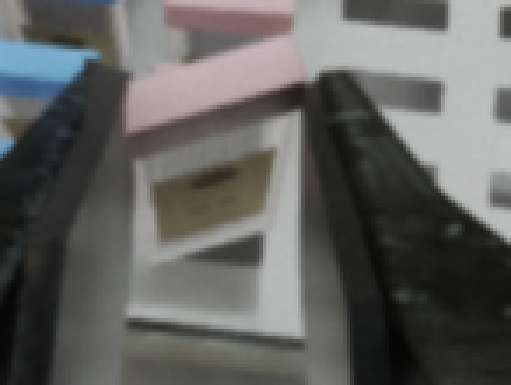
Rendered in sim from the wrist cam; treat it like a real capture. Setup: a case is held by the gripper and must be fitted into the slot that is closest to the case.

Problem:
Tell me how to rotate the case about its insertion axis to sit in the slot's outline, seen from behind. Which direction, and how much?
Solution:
Clockwise, 25 degrees
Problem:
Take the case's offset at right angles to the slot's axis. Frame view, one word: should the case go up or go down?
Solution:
up
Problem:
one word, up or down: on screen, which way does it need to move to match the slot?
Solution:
up
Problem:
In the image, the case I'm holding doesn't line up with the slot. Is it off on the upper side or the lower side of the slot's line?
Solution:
lower
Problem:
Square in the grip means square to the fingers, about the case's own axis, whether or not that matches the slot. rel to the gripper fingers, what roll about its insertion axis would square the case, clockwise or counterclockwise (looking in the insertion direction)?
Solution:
clockwise
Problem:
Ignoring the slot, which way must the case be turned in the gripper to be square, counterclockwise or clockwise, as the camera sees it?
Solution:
It must be turned clockwise in the gripper.
